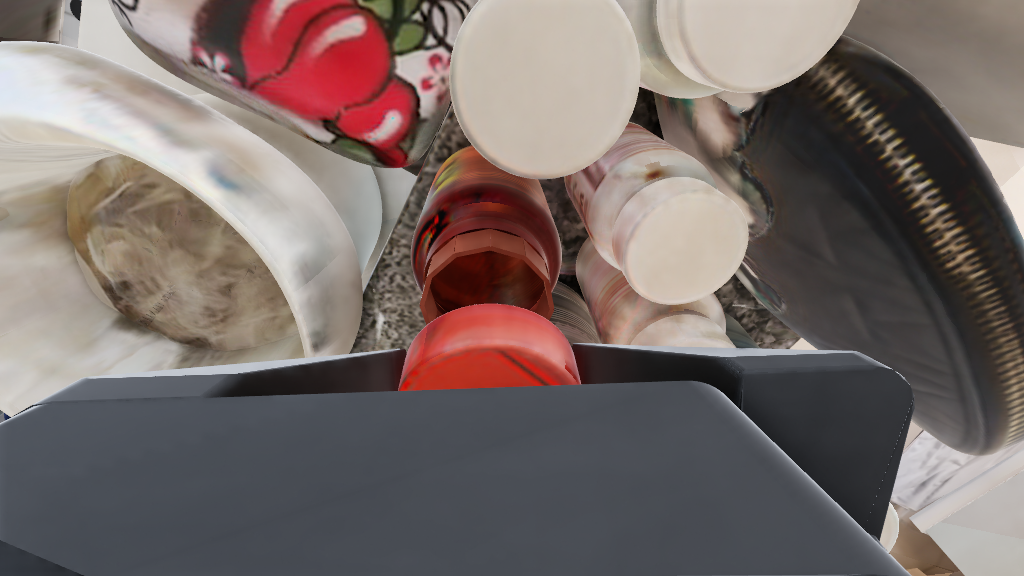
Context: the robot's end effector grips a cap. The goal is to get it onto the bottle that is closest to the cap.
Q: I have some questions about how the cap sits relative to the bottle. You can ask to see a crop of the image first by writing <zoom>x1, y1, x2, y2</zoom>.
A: <zoom>340, 180, 640, 480</zoom>
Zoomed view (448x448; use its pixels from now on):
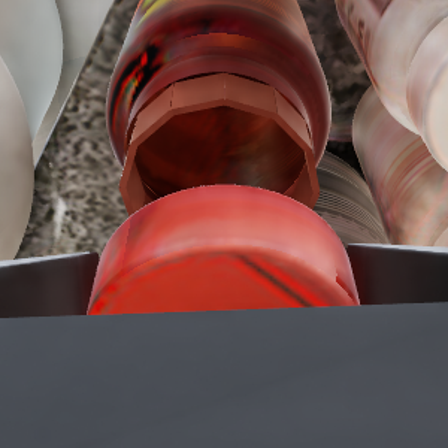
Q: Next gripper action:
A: Tilt the cap's back end 3 degrees toward the camera, pivoting on its leading end. Shift the cap 1 mm left and 8 mm toward the camera. Then push it straight on.
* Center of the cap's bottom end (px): (225, 284)
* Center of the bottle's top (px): (220, 190)
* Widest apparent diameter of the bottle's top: 198 px
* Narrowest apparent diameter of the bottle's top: 167 px
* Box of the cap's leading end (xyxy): [97, 181, 350, 368]
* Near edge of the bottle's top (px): (219, 100)
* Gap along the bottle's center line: 20 mm
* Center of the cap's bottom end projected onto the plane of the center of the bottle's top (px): (224, 222)
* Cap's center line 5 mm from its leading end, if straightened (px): (225, 303)
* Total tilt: 3 degrees
